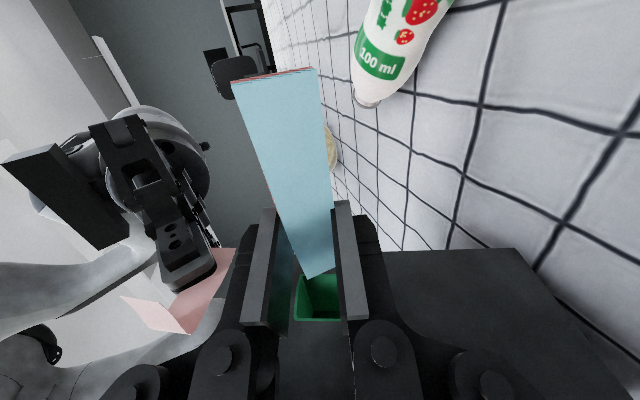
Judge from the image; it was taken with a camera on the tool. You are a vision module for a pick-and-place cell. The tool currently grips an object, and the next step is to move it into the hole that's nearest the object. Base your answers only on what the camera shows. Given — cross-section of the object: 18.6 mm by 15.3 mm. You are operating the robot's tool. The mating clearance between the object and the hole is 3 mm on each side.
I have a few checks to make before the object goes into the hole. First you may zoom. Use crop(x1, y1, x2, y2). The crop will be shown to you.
crop(170, 60, 470, 360)
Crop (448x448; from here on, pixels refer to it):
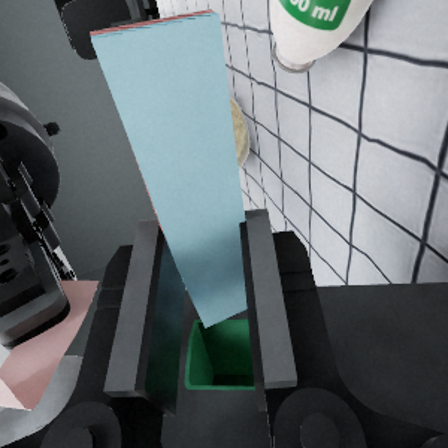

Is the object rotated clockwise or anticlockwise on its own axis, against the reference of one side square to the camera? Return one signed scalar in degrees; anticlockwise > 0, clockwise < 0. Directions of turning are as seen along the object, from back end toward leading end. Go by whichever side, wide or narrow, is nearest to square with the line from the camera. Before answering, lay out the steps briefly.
Across its leading end, its midline runs from (193, 306) to (247, 282)
Square to the camera, that would run from (192, 301) to (249, 287)
So it's rolled about 11° anticlockwise
=> +11

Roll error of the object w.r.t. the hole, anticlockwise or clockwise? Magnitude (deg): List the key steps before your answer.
Across its leading end, its midline runs from (193, 306) to (247, 282)
Matched to the hole, that would run from (192, 294) to (250, 294)
So it's rolled about 26° anticlockwise
=> anticlockwise, 26°

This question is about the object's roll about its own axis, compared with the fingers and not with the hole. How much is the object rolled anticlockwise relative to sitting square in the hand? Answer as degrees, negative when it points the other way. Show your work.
Across its leading end, its midline runs from (193, 306) to (247, 282)
Square in the fingers, that would run from (191, 296) to (250, 292)
So it's rolled about 22° anticlockwise
=> +22

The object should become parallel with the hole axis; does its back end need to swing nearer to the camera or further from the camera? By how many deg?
further, 9°

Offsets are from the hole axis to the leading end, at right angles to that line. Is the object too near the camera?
No

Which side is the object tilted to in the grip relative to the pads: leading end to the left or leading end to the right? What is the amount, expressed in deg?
0°

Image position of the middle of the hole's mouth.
(228, 351)

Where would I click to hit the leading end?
(221, 294)

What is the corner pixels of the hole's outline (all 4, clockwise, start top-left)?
(195, 322), (265, 321), (267, 386), (185, 385)

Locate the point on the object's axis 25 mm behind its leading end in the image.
(209, 245)

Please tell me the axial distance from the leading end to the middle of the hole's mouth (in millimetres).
20.0 mm

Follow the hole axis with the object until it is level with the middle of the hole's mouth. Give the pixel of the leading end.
(229, 331)
